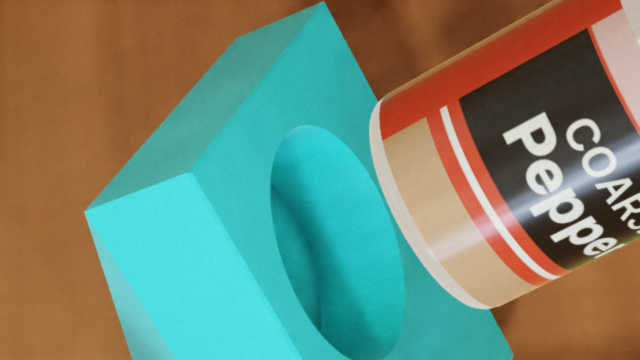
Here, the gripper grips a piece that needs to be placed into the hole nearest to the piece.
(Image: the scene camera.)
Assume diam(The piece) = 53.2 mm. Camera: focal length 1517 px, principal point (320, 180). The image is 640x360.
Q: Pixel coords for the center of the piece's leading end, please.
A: (428, 207)
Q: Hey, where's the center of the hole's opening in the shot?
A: (341, 242)
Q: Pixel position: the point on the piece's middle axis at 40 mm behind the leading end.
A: (586, 124)
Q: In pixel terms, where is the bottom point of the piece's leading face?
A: (480, 309)
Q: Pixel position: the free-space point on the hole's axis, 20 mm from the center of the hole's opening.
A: (415, 217)
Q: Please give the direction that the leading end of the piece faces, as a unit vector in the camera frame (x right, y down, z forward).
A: [-0.81, 0.45, 0.37]
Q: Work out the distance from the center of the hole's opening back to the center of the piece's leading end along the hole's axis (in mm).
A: 25 mm
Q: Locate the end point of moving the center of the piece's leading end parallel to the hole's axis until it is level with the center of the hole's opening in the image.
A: (335, 238)
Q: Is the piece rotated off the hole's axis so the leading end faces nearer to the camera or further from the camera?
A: nearer
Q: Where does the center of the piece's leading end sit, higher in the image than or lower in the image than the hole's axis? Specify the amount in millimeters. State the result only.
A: higher, 1 mm
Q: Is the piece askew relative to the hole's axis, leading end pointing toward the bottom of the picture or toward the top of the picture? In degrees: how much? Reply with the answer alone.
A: down, 9°
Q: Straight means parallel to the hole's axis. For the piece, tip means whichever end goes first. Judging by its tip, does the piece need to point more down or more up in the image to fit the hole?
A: up
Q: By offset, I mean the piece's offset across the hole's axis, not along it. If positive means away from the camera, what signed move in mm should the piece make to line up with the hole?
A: +2 mm
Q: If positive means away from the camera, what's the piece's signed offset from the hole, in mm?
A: -2 mm
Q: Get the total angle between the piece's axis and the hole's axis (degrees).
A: 10°
